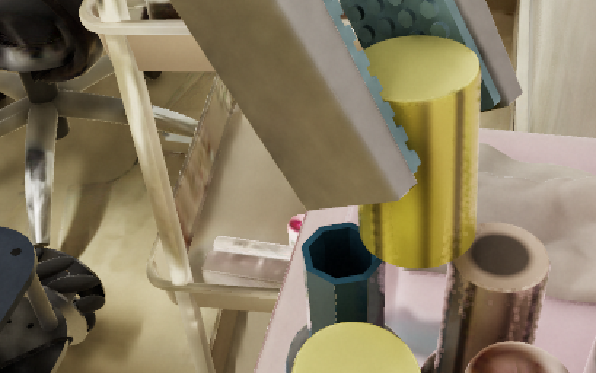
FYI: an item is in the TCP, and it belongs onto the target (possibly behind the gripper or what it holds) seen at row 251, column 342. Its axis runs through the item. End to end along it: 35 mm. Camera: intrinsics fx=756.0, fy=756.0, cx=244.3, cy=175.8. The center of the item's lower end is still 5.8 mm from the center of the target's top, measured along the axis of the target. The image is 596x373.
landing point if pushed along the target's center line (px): [415, 250]
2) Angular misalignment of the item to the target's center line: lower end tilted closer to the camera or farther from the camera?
closer
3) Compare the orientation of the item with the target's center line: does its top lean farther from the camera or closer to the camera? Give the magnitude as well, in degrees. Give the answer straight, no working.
4 degrees farther
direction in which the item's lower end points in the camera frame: [0.16, 0.78, 0.61]
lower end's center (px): [416, 229]
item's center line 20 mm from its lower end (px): [414, 142]
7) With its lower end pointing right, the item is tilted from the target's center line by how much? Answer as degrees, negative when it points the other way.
+3
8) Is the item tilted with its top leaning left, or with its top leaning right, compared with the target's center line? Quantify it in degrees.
3 degrees left
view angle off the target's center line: 42 degrees
